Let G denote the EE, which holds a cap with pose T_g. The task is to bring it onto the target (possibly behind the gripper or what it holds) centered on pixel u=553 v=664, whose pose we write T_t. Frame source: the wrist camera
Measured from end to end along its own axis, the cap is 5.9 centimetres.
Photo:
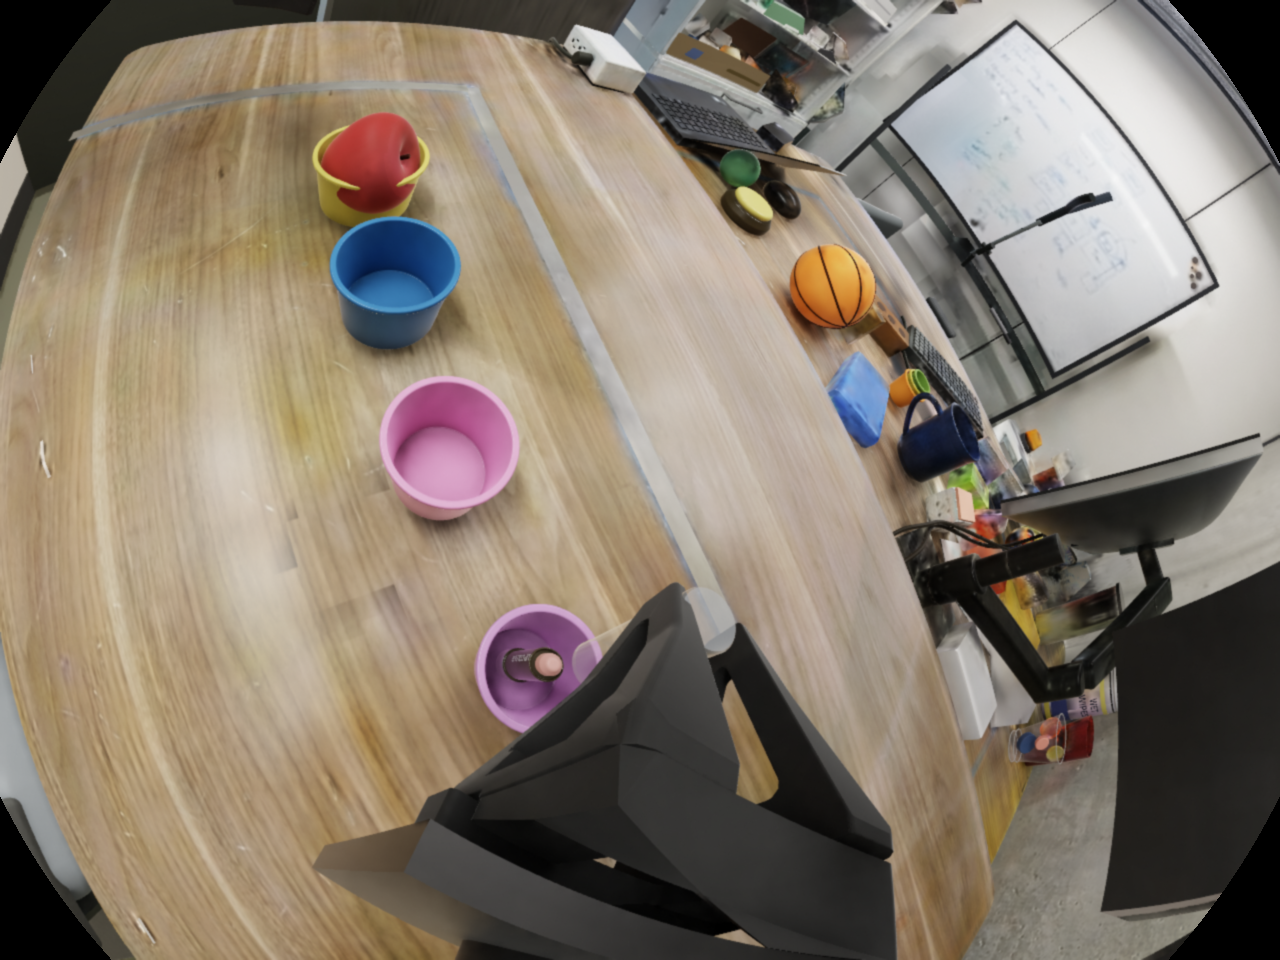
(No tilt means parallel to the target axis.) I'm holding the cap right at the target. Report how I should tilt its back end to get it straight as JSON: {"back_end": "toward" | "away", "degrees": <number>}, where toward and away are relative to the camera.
{"back_end": "toward", "degrees": 7.1}

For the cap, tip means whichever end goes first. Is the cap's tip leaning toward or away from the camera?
It's leaning toward the camera.

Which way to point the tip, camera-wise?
Away from the camera.

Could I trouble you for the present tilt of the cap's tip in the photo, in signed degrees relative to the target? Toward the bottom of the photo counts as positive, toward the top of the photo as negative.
+10.4°

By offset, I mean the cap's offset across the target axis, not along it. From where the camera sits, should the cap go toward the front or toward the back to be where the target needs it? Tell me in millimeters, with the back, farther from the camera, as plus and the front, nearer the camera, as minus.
-3.3 mm

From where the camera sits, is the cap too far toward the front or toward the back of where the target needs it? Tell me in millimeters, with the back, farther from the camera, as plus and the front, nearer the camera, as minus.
+3.3 mm

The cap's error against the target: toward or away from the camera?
Away

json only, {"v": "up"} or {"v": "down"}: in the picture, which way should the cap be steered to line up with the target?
{"v": "up"}
